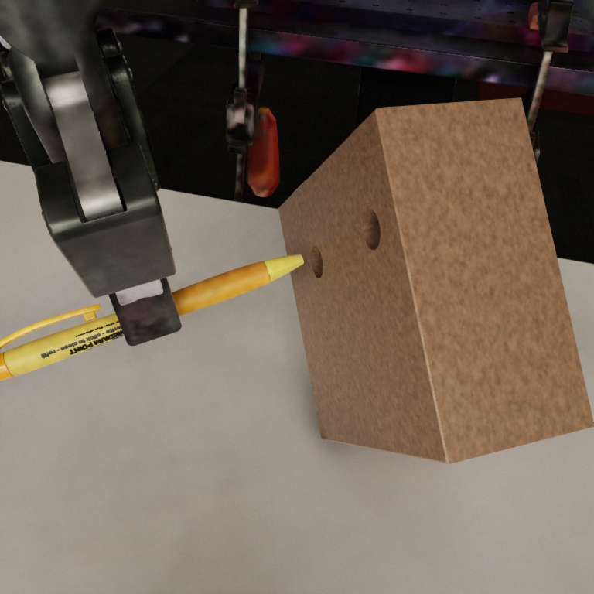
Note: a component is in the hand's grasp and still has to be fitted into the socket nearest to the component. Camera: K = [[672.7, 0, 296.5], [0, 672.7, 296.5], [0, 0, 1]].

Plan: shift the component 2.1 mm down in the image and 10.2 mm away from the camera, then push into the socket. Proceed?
Not yet. That move goes the wrong way. Swing the component's rear end 12 degrees up in the image and 8 degrees toward the camera, pivoting on its leading end. Move the component 2.1 mm down in the image and 10.2 mm toward the camera. Then guide it straight in.
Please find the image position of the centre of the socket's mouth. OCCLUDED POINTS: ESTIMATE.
(316, 262)
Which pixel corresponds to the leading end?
(302, 258)
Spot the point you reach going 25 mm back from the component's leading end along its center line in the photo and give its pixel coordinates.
(244, 279)
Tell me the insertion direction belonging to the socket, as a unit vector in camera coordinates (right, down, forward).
[0.94, -0.15, 0.31]
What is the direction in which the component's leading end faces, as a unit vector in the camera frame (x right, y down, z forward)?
[0.93, -0.34, 0.16]
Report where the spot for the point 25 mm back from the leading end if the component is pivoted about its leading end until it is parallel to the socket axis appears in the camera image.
(242, 267)
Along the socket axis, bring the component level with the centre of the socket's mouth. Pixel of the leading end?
(307, 257)
